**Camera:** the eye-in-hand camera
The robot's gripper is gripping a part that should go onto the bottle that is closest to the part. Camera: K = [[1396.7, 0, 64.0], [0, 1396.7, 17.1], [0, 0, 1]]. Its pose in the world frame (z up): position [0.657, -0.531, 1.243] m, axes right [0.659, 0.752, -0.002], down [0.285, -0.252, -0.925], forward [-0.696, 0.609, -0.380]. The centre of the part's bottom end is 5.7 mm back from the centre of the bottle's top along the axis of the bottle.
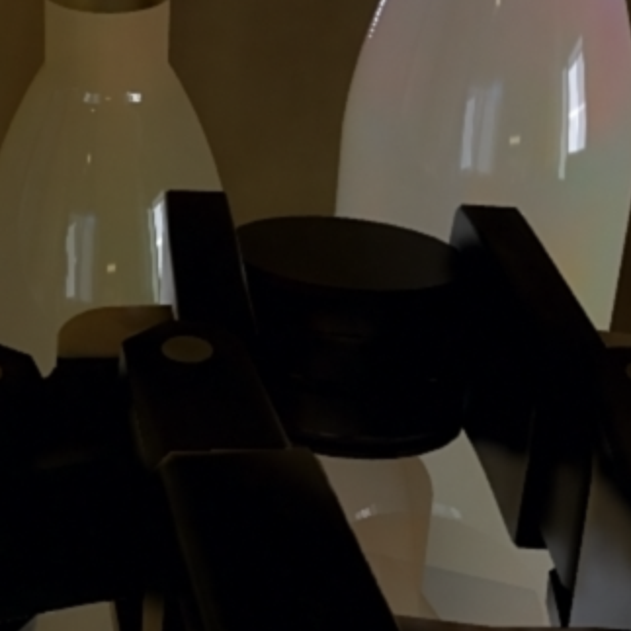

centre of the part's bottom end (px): (334,403)
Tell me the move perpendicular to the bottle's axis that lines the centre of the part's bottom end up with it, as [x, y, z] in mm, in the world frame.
[3.1, -5.4, 0.0]
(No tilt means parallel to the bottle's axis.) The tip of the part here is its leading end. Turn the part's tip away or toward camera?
away
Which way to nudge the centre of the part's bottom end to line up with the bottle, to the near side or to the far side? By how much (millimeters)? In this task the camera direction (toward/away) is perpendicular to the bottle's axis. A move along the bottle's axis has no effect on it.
6 mm to the near side
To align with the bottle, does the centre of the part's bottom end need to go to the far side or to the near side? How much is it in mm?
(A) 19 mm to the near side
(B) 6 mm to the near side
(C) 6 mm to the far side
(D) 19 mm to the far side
B
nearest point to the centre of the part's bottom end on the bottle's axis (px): (325,436)
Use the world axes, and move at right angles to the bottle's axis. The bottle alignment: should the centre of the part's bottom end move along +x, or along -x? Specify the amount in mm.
3 mm +x
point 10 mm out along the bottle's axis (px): (328,405)
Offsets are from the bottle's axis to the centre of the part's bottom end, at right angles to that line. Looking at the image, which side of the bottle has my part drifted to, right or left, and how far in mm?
Right, 1 mm
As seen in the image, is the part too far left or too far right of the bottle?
Too far right
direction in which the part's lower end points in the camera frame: [-0.04, 0.99, 0.14]
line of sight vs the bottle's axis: 50°
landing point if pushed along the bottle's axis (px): (330,442)
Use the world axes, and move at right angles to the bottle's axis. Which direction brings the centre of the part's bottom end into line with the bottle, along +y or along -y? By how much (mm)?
5 mm -y
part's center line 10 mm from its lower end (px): (340,322)
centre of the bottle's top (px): (321,476)
